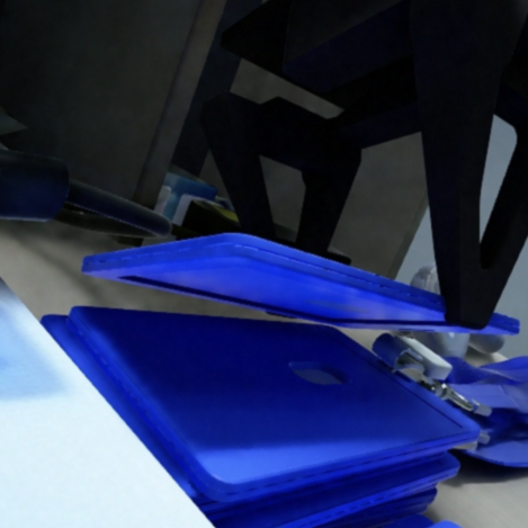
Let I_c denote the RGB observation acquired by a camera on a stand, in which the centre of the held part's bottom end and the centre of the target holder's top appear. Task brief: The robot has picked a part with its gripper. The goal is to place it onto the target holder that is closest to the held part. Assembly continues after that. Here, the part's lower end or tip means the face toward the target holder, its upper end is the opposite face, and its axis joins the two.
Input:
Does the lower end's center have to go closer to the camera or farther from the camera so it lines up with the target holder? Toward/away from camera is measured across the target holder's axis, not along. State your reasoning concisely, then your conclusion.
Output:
Lower end at x=313, y=306, target holder at x=298, y=373
Gap along the axis ≈ 18.5 mm
Pushed straight on, it lands at x=288, y=363
Its miss has a component of 4.0 px farther from the camera
Scale that way ≈ 1.23 px/mm
Offset = 4.0 / 1.23 = 3.3 mm
=> closer
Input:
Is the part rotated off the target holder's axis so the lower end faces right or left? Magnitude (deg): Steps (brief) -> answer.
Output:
Lower end at x=313, y=306
10 mm back along its center line: x=317, y=271
If it were straight, that would be at x=327, y=273
The difference has a component of 10.6 px left
At about 3.58 px/mm, that's 10.6 / 3.58 = 3.0 mm
Its upper end leans asin(3.0 / 10) = 17° that way, so its lower end points right
=> 17° right
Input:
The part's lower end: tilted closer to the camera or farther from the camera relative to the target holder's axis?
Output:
closer
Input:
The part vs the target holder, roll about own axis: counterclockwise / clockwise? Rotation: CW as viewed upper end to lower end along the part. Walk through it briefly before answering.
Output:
Across its lower end, its midline runs from x=237, y=306 to x=419, y=306
Matched to the target holder, that would run from x=228, y=304 to x=427, y=309
So it's rolled about 7° clockwise
=> clockwise
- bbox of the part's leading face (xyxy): [74, 254, 524, 335]
